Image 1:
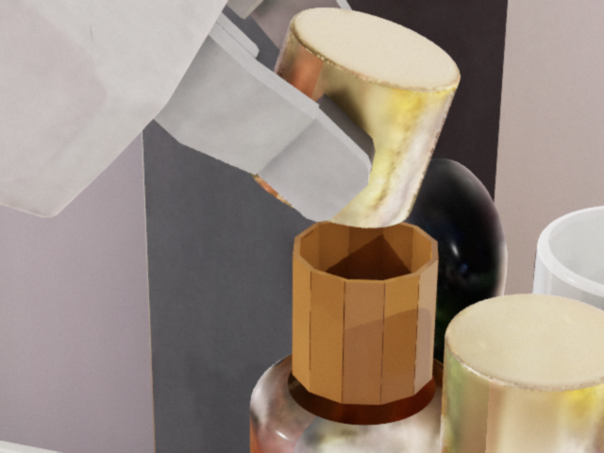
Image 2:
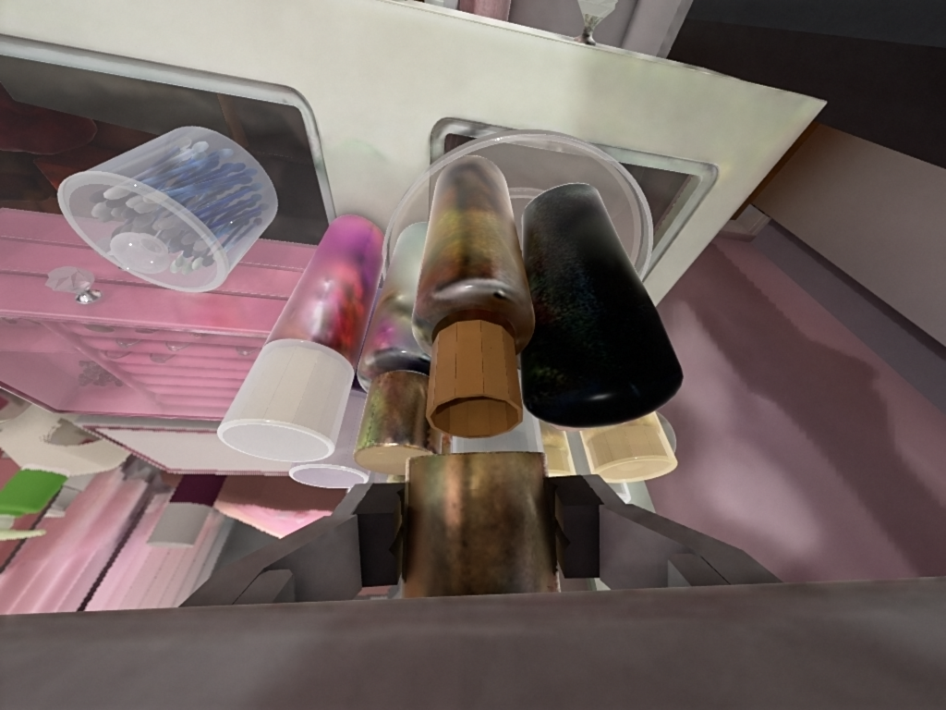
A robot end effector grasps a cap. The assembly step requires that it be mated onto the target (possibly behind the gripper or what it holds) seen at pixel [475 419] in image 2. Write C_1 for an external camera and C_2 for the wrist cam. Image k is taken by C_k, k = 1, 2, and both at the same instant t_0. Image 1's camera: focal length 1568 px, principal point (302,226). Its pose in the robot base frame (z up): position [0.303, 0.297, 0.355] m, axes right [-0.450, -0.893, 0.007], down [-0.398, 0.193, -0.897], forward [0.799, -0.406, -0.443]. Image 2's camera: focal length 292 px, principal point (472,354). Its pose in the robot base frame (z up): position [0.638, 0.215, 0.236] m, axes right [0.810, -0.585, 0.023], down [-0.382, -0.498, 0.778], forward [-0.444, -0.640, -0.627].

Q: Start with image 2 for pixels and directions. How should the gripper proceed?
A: Swing the cap's tail end 17 degrees nearer to the camera, pivoting on its leading end. Shift the cap 9 mm further from the camera. Then slide it straight on.

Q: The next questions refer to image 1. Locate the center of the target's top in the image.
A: (365,247)

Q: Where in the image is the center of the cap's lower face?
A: (328,181)

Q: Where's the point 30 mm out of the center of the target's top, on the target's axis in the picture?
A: (369,127)

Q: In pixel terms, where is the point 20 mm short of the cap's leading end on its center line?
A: (356,104)

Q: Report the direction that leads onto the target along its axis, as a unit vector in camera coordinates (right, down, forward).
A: [-0.01, 0.90, 0.44]

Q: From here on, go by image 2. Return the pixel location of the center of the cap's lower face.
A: (476,456)

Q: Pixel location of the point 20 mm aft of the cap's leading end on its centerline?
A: (479,535)

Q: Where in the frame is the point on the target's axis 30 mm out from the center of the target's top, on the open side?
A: (478,515)

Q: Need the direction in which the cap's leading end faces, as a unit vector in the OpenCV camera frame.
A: [-0.03, -0.93, 0.38]

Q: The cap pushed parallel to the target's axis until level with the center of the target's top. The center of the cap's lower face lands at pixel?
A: (474,407)

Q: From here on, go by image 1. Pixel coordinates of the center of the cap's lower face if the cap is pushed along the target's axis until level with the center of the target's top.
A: (327,244)
